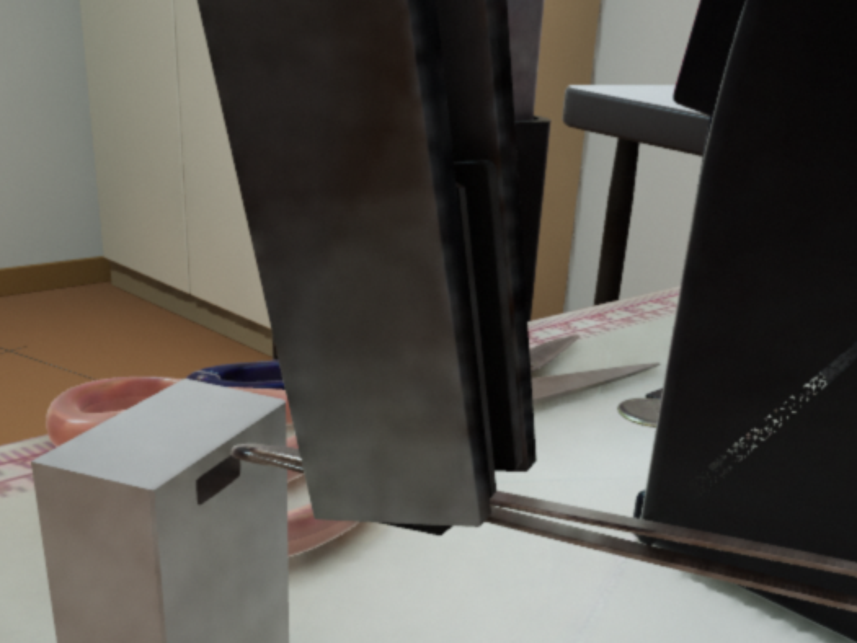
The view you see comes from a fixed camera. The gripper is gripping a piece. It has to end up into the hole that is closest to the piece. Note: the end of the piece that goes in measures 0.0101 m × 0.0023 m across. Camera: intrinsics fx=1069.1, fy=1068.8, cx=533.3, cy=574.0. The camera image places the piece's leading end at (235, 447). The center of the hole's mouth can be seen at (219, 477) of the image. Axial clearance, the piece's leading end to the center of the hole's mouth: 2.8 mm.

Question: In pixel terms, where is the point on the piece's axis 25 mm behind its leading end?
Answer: (396, 483)
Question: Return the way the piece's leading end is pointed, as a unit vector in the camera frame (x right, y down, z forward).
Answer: [-0.96, -0.23, 0.18]
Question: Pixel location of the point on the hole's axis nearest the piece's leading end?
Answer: (236, 481)
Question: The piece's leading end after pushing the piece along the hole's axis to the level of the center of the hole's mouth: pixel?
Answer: (218, 443)
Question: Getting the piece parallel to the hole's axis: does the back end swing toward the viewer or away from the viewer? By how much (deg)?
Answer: 1° toward
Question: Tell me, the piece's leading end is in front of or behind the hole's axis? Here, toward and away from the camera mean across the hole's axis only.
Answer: In front
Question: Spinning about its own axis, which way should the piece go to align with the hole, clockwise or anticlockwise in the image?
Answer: It should go anticlockwise.
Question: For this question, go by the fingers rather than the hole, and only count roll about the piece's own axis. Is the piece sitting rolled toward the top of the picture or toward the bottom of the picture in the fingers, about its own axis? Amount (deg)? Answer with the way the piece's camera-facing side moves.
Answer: 18° up
